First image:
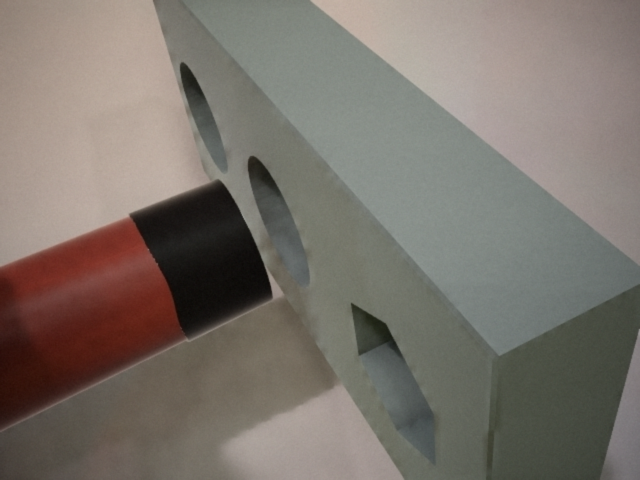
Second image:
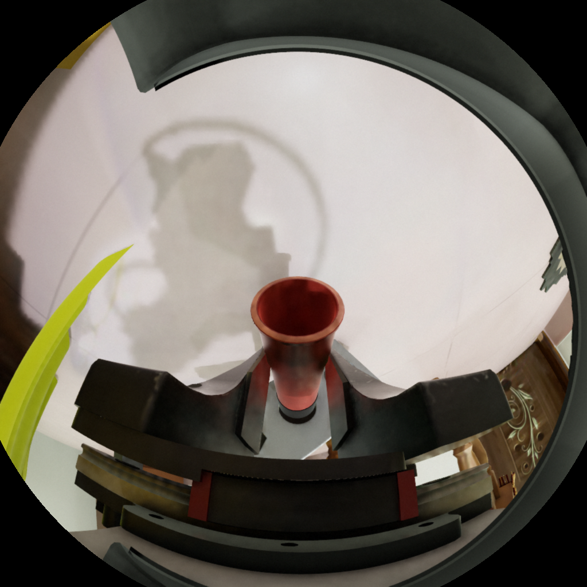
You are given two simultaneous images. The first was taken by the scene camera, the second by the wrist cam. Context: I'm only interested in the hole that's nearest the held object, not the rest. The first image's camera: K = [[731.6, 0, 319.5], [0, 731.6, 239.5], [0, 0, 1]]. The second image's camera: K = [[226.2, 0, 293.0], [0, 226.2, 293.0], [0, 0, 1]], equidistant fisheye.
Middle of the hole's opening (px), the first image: x=277, y=222
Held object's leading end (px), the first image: x=244, y=240
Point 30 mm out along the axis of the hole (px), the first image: x=170, y=268
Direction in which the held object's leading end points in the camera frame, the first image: [0.89, -0.40, 0.23]
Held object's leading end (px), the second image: x=297, y=401
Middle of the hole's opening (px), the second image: x=297, y=406
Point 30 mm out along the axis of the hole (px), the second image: x=298, y=395
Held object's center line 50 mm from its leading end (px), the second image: x=297, y=378
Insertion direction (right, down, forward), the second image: [0.00, 0.74, 0.68]
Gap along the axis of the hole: 9.6 mm
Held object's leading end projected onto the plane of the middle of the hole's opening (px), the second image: x=297, y=404
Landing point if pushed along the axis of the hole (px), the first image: x=277, y=226
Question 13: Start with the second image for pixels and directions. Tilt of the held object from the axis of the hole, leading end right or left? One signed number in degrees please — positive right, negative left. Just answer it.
+0.6
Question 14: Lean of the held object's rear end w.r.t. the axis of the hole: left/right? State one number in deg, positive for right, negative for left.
-0.6
